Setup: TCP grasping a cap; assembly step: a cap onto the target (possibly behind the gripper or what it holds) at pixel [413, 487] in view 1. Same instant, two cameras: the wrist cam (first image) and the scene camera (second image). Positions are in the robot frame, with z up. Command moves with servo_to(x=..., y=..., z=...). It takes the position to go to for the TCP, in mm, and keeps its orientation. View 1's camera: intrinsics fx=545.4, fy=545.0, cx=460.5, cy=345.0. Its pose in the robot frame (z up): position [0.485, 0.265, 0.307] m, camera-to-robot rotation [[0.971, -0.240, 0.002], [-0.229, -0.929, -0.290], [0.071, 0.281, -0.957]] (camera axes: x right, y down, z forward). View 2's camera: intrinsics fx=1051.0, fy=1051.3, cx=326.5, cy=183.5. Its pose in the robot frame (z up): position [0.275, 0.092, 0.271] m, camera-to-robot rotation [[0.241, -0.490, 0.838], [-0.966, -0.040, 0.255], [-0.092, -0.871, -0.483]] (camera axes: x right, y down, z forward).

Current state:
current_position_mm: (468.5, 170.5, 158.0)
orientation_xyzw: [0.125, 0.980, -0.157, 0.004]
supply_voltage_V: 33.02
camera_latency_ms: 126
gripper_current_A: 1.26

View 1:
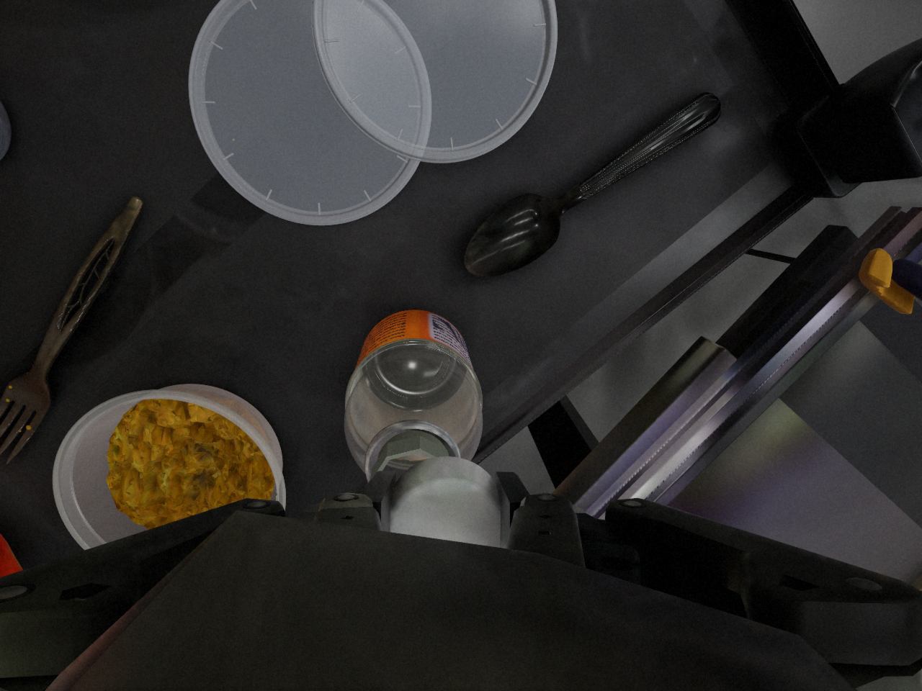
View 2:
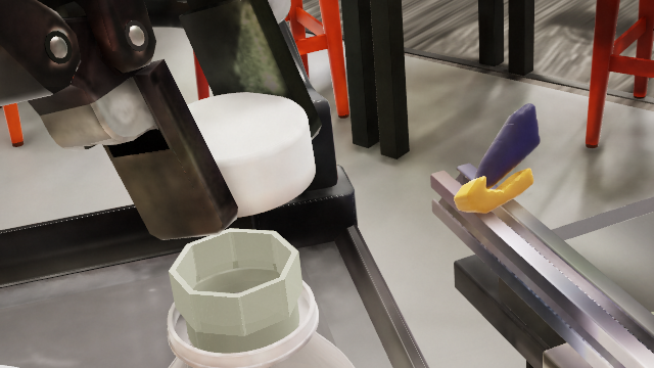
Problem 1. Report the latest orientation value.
[0.125, 0.980, -0.157, 0.004]
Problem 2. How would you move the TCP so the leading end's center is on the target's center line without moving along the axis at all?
servo_to(x=458.2, y=170.6, z=158.0)
